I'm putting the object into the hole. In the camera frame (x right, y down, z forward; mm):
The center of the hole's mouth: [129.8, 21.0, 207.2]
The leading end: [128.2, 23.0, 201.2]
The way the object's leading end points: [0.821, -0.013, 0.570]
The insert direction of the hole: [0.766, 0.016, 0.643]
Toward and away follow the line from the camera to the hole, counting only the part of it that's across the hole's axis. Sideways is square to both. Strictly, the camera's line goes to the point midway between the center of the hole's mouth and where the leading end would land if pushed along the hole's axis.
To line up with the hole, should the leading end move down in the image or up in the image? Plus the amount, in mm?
2.9 mm up
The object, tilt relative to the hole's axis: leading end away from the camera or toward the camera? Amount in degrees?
5° toward
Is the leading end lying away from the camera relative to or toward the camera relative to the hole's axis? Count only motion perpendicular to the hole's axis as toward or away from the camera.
Toward
